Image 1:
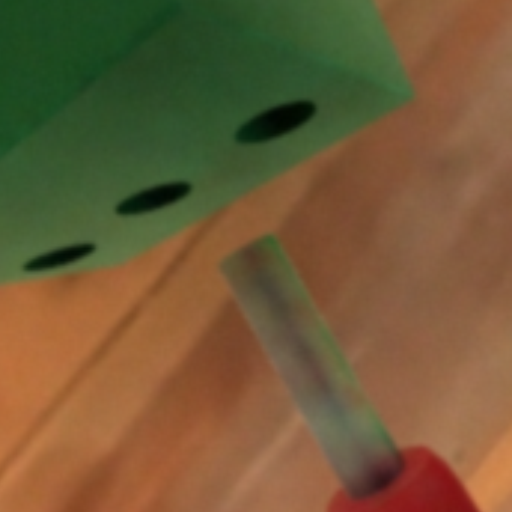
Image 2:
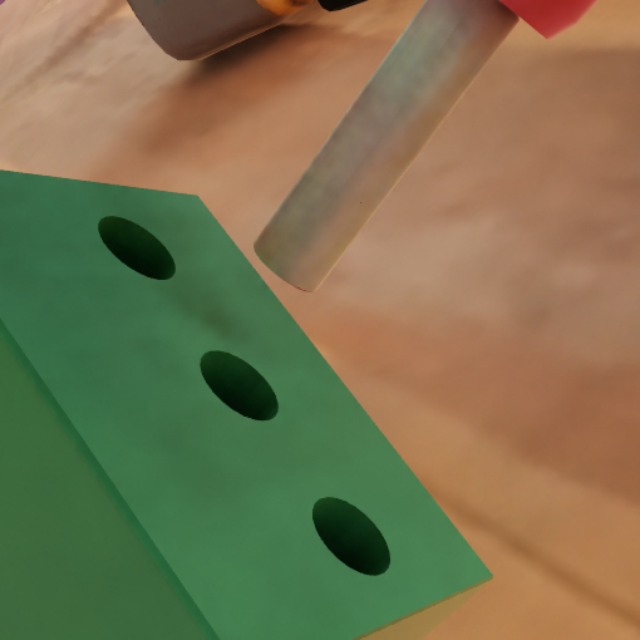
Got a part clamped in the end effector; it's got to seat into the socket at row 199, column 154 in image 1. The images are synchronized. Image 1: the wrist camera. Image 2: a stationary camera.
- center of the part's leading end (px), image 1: [245, 249]
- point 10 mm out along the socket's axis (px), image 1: [184, 276]
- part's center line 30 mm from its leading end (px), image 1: [372, 472]
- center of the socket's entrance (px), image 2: [239, 385]
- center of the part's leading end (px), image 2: [283, 268]
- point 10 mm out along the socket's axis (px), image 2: [299, 314]
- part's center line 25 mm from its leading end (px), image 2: [442, 49]
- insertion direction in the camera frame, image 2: [-0.60, 0.62, 0.52]
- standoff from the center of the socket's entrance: 9.7 mm
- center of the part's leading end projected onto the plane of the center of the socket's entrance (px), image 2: [229, 335]
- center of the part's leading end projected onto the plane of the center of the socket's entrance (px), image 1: [215, 175]
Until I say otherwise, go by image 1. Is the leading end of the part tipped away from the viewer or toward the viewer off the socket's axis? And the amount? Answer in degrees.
0°
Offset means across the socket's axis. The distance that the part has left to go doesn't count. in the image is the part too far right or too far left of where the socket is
too far right
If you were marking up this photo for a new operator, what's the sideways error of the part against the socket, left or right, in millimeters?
Right, 7.7 mm
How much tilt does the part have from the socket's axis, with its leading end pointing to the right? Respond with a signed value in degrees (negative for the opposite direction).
-8
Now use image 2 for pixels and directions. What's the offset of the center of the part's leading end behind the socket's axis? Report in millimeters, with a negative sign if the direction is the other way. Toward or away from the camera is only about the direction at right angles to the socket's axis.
+6.7
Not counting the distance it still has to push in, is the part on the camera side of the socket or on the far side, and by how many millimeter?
On the far side, 6.7 mm.
